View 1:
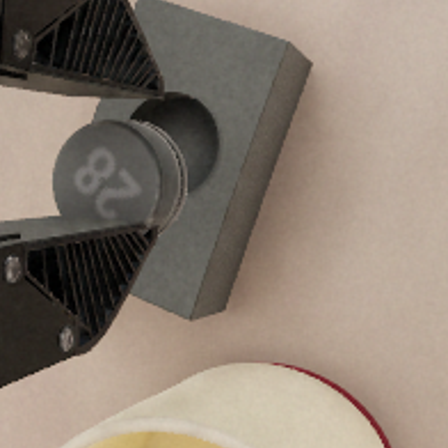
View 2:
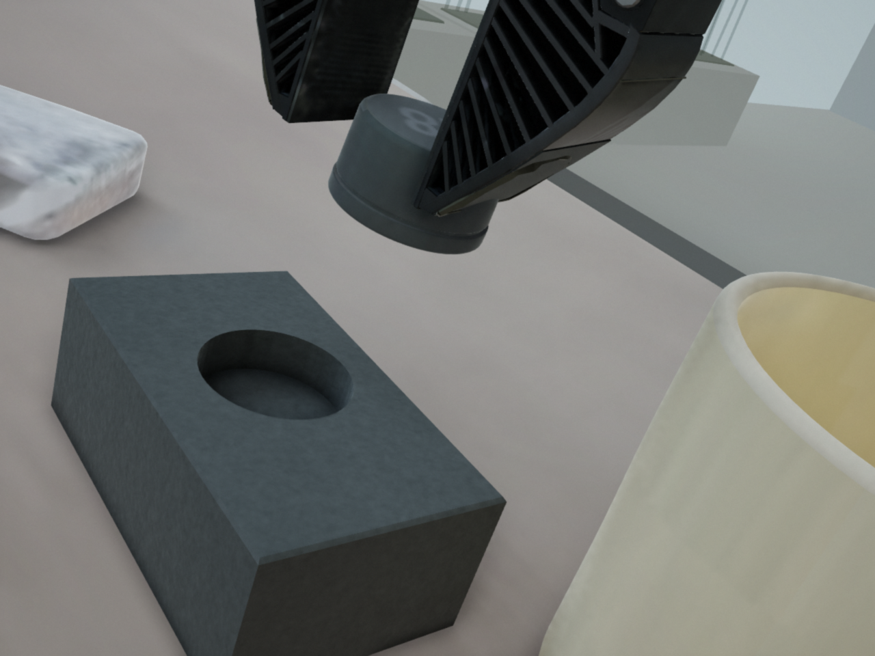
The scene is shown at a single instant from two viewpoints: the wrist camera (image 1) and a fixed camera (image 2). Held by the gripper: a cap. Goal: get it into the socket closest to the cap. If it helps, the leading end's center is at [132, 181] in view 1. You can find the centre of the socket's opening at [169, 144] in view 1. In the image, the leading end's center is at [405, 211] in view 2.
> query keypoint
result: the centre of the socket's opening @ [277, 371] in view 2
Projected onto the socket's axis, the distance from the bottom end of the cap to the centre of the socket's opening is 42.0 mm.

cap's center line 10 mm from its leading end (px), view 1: [116, 182]
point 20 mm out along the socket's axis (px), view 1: [143, 137]
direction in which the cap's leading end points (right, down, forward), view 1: [0.07, 0.00, 1.00]
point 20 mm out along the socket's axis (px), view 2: [300, 287]
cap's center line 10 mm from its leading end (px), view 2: [424, 164]
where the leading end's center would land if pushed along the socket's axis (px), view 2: [347, 394]
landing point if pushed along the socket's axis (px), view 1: [189, 189]

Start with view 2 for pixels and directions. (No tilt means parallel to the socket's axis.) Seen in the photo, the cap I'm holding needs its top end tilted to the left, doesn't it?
Yes

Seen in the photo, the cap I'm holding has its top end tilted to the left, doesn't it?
No

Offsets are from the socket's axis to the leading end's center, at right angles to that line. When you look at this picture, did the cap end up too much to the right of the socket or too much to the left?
right

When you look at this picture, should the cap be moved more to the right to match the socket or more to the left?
left
